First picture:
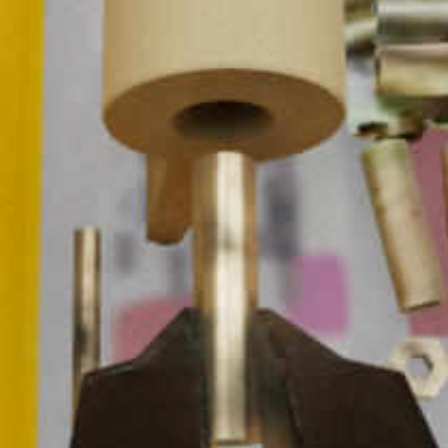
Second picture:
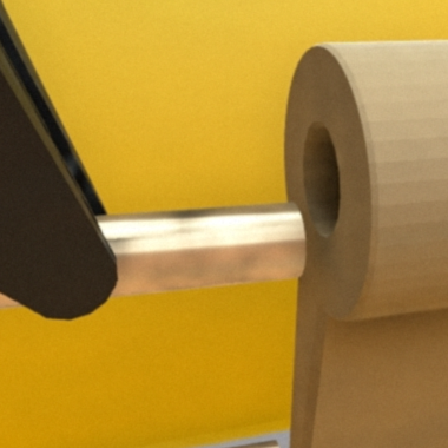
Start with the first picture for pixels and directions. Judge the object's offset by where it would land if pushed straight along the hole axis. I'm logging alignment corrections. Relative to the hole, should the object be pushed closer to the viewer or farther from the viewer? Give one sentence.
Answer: It should be pushed closer to the viewer.

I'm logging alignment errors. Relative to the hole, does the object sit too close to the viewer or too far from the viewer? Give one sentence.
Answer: It sits too far from the viewer.
